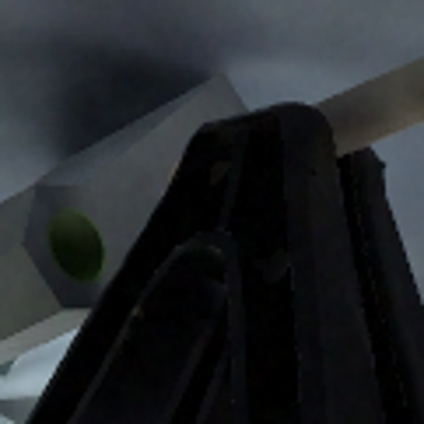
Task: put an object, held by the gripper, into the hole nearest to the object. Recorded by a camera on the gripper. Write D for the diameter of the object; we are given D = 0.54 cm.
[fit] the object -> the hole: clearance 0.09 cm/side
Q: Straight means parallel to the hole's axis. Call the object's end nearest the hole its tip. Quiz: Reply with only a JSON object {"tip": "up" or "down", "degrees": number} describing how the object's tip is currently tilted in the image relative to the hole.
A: {"tip": "up", "degrees": 3}
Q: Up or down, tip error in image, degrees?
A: Up 3°
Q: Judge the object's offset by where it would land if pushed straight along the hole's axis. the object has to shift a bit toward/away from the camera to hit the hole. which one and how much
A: toward, 3.2 mm
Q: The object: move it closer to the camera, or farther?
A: Closer
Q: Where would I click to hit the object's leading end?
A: [185, 190]
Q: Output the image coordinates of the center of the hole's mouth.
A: [77, 245]
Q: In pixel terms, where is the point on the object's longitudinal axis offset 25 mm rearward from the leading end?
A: [394, 101]
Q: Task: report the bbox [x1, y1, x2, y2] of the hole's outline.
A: [50, 211, 103, 280]
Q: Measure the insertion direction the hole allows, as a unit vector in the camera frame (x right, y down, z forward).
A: [-0.74, 0.46, 0.48]
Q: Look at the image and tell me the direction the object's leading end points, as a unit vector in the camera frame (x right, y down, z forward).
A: [-0.77, 0.41, 0.49]
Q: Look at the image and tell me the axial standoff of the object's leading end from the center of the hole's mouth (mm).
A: 12.6 mm
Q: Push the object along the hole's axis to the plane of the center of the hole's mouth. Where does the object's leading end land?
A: [96, 235]
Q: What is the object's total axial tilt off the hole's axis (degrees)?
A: 3°
